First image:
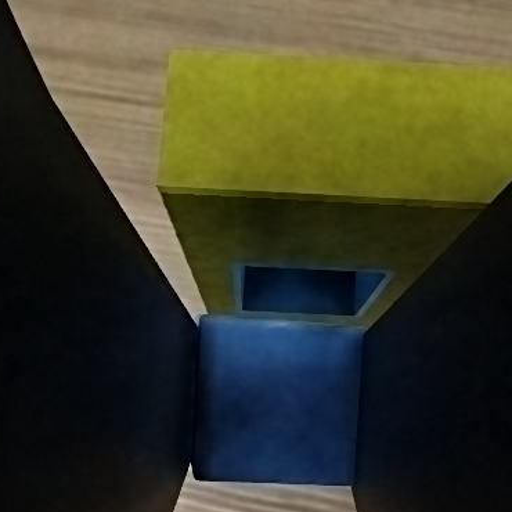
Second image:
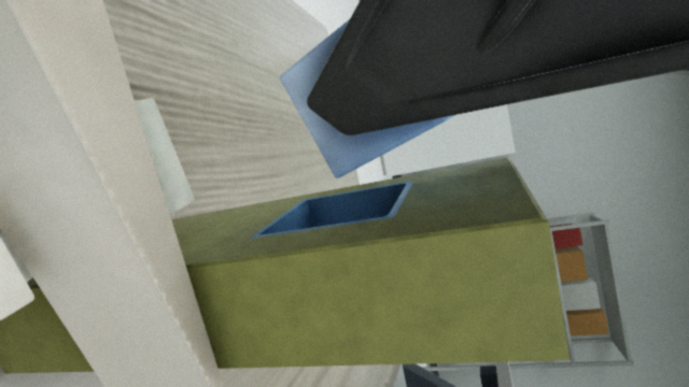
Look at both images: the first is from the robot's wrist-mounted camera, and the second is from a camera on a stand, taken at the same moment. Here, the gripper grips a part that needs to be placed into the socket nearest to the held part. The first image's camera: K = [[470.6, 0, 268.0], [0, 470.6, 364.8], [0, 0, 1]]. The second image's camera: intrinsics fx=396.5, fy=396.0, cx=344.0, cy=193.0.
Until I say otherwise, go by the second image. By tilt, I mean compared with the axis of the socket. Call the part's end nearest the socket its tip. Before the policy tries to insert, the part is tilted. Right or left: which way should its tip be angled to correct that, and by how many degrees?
Left, 15 degrees
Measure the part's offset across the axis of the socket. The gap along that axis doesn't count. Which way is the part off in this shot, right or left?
It's off to the right.
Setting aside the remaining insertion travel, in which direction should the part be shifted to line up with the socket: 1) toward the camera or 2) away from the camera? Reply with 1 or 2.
1
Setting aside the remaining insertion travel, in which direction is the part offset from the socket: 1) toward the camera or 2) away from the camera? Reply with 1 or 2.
2
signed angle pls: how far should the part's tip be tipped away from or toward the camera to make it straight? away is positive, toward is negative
+6°
